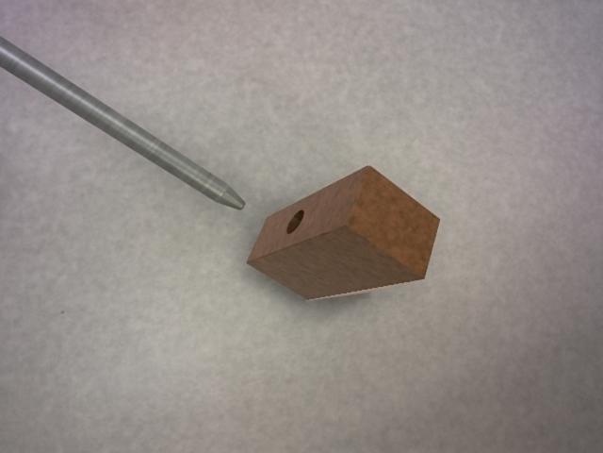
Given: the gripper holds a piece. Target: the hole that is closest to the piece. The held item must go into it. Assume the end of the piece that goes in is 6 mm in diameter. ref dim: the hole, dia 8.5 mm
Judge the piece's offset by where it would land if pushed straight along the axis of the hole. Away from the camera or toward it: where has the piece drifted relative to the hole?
Toward it

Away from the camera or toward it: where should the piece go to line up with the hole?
Away from it

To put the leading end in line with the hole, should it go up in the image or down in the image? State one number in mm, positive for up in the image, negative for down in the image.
5

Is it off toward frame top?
No
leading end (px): (243, 206)
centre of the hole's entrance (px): (295, 221)
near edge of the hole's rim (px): (299, 224)
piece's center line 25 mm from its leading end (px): (164, 156)
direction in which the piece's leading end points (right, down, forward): [0.78, 0.51, 0.36]
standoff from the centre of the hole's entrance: 17 mm
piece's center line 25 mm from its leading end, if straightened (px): (164, 156)
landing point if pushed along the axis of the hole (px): (291, 237)
